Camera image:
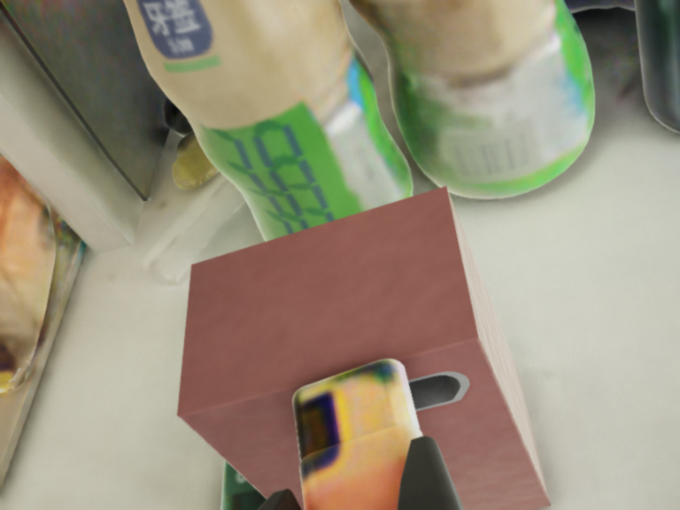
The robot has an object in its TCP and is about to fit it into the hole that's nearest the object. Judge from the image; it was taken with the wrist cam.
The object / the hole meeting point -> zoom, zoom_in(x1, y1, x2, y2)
zoom_in(80, 100, 490, 510)
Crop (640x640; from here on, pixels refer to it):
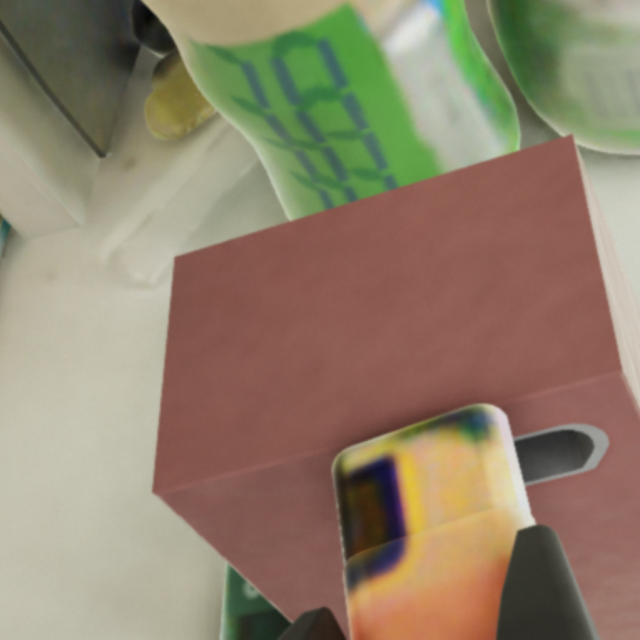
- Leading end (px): (420, 442)
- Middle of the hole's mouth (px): (507, 465)
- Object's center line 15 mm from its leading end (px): (440, 552)
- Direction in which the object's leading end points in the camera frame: [-0.15, -0.72, 0.68]
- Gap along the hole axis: 2.9 mm
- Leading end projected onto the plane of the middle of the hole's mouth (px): (418, 421)
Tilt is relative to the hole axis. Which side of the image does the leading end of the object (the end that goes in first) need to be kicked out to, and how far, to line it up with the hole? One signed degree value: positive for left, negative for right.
-5°
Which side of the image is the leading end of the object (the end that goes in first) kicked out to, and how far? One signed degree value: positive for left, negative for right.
5°
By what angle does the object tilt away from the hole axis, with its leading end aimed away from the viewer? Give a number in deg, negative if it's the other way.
+1
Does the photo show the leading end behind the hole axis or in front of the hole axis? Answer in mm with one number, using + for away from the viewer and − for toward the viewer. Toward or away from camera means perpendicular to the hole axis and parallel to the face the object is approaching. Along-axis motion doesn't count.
-12.0
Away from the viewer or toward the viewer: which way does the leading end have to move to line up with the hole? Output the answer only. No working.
Away
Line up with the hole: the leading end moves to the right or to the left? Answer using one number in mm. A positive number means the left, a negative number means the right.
-10.5
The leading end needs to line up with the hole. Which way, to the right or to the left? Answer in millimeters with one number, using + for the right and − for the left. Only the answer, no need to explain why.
+10.5
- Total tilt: 5 degrees
